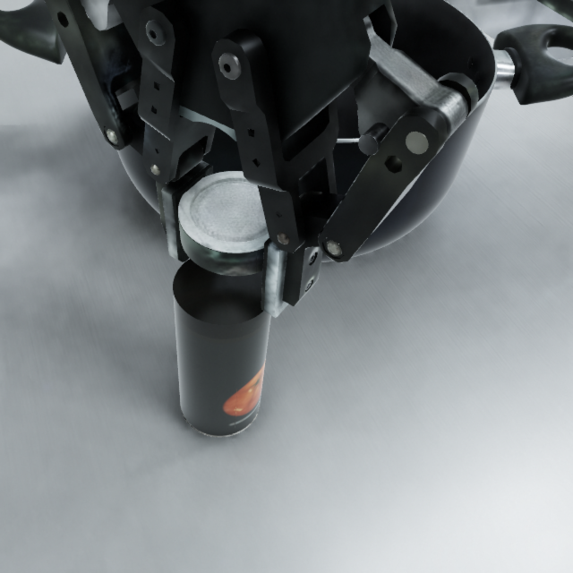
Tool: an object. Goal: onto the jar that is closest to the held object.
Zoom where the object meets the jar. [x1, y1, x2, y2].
[80, 170, 330, 420]
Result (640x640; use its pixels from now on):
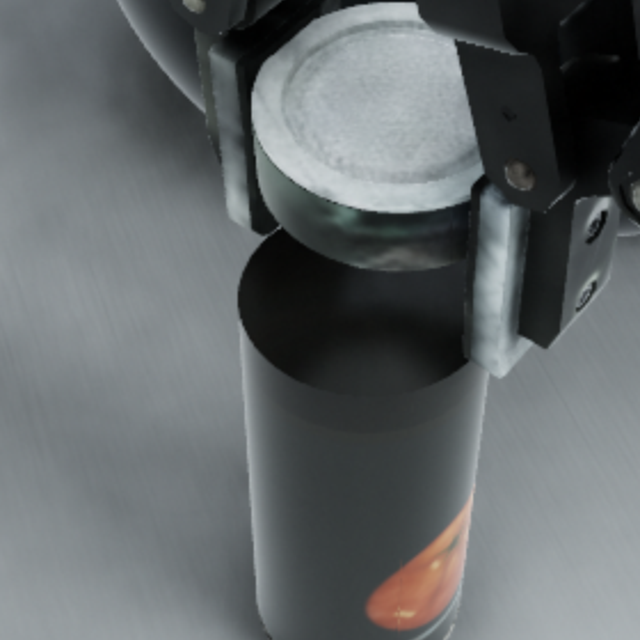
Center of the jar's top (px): [368, 294]
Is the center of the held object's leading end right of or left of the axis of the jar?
Right
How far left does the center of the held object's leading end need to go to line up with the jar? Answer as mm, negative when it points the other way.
3.7
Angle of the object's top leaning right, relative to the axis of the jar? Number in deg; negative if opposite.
-2
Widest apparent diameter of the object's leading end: 280 px
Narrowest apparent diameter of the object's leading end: 204 px
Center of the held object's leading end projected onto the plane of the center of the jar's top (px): [393, 283]
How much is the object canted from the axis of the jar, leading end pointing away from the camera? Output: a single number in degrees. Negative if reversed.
3
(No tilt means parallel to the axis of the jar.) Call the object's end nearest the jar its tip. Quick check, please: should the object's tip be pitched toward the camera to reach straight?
Yes
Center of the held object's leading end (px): [398, 163]
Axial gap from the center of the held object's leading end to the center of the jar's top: 25.8 mm
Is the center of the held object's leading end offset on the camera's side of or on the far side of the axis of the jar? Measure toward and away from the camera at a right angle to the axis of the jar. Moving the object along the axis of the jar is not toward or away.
Far side
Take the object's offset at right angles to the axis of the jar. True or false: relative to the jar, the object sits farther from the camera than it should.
True
